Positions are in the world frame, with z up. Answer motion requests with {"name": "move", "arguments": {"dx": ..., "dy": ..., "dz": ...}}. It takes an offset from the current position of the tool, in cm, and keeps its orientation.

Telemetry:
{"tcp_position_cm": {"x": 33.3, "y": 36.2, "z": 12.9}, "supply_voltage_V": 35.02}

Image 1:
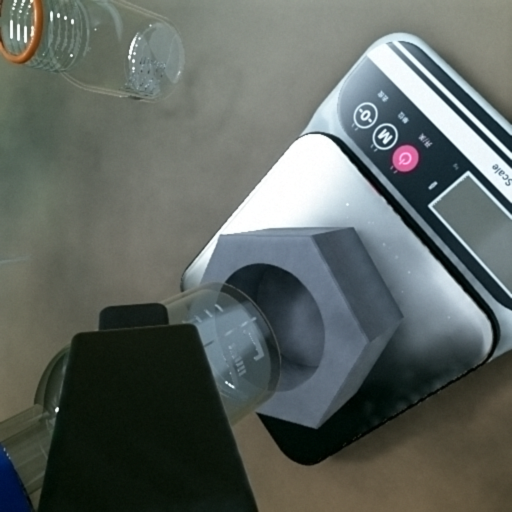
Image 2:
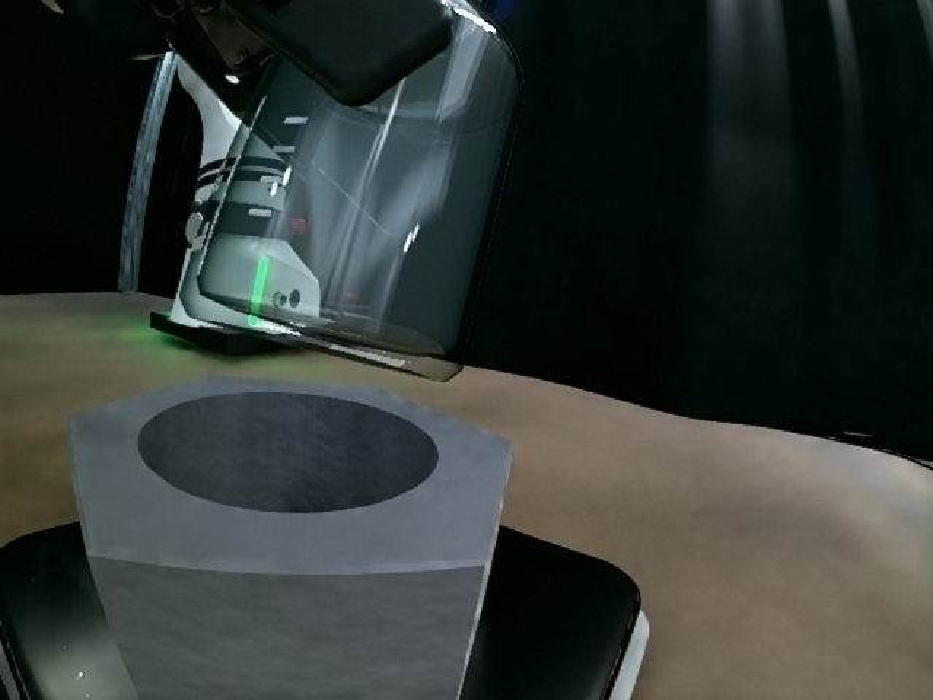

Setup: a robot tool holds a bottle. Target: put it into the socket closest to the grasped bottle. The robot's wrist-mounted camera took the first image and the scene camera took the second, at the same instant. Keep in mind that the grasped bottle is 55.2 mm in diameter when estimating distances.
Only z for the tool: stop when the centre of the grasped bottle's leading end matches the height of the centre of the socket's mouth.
{"name": "move", "arguments": {"dx": 0.0, "dy": 0.0, "dz": -1.6}}

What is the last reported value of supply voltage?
35.02 V
